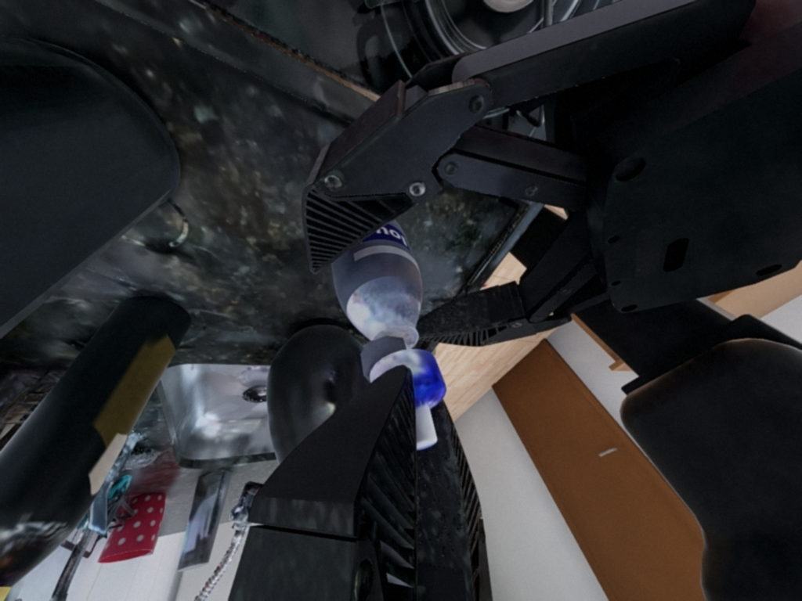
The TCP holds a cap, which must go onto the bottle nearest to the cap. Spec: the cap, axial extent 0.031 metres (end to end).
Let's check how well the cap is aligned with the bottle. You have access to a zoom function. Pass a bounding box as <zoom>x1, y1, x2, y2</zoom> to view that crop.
<zoom>270, 260, 450, 440</zoom>
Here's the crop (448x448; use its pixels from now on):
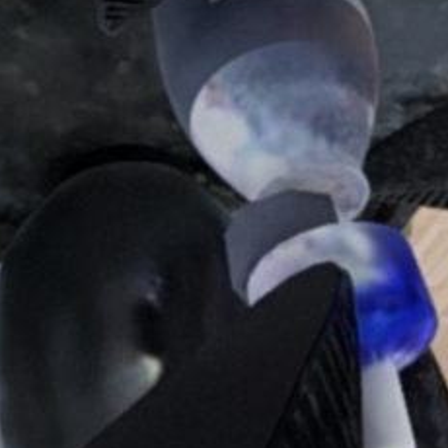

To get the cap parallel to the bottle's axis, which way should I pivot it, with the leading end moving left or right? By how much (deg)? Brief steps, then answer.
Leading end at (330, 272)
20 mm back along its center line: (361, 384)
If it were straight, that would be at (362, 384)
The difference has a component of 1.0 px left
At about 6.5 px/mm, that's 1.0 / 6.5 = 0.2 mm
Its tail end leans asin(0.2 / 20) = 1° that way, so its leading end points right
So: 1° left

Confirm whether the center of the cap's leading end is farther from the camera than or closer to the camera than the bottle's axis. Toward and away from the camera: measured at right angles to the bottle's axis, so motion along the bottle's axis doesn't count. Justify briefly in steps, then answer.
Leading end at (330, 272), bottle at (297, 276)
Gap along the axis ≈ 5.3 mm
Pushed straight on, it lands at (323, 247)
Its miss has a component of 21.1 px closer to the camera
Scale that way ≈ 2.85 px/mm
Offset = 21.1 / 2.85 = 7.4 mm
So: closer

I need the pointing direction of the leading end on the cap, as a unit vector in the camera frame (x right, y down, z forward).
[-0.23, -0.66, 0.71]
